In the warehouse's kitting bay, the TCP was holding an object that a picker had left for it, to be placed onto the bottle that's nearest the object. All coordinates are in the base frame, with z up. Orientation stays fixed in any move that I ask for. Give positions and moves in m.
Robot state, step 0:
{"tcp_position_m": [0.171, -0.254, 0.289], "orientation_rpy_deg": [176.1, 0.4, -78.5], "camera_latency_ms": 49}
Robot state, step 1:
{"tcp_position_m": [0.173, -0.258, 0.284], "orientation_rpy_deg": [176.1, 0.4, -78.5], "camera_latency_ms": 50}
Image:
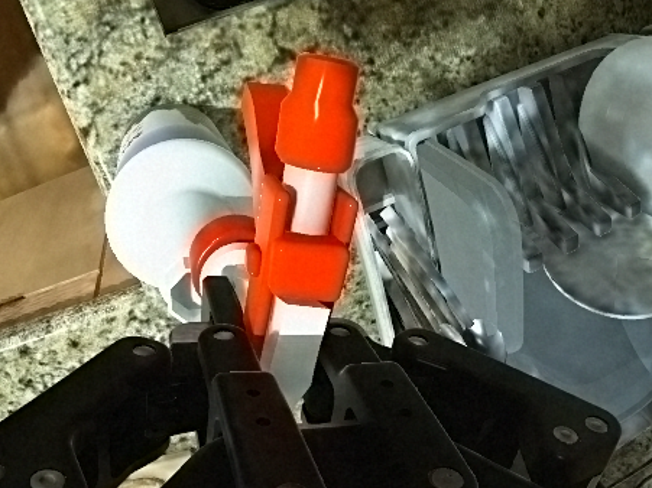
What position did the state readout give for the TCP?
[0.173, -0.258, 0.284]
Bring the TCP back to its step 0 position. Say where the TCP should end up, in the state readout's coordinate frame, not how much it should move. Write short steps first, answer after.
Now at [0.173, -0.258, 0.284]
Move by [-0.002, 0.004, 0.005]
x: 0.173 - 0.002 = 0.171
y: -0.258 + 0.004 = -0.254
z: 0.284 + 0.005 = 0.289
=> [0.171, -0.254, 0.289]
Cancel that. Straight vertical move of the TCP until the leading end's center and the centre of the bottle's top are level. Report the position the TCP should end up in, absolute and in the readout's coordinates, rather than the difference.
[0.173, -0.258, 0.279]
